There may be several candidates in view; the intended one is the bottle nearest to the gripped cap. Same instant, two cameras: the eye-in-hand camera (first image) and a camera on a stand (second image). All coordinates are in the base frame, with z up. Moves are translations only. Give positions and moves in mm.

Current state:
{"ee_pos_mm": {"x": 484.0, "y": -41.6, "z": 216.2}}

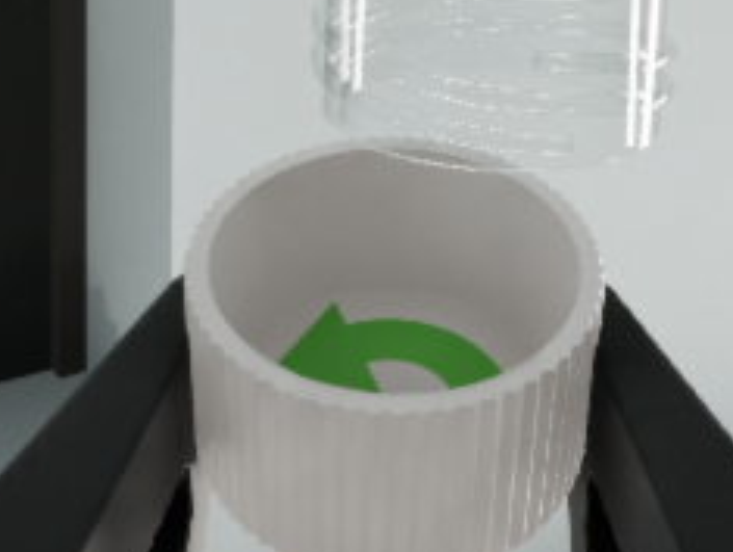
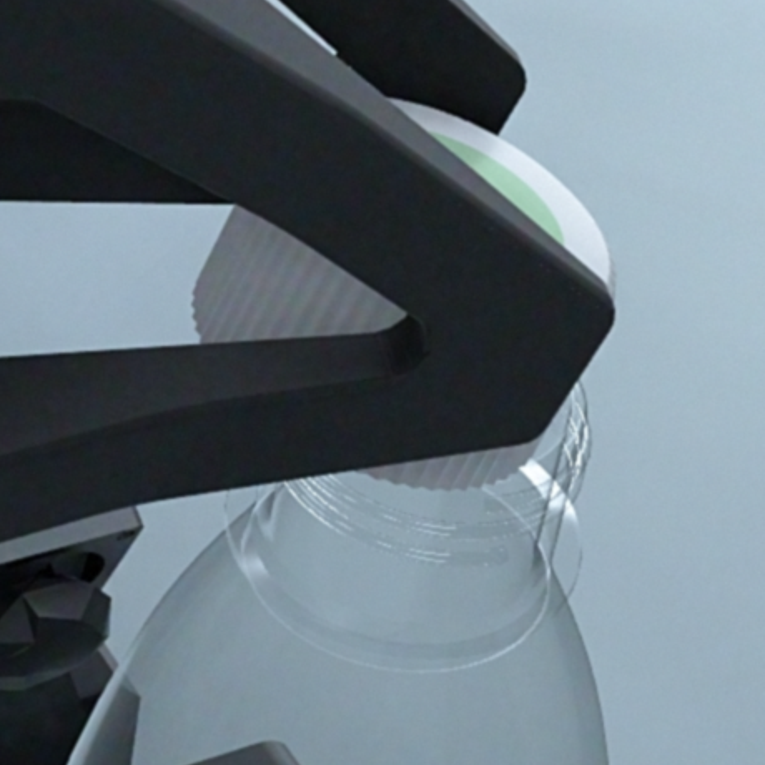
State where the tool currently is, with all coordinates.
{"x": 484.0, "y": -41.6, "z": 216.2}
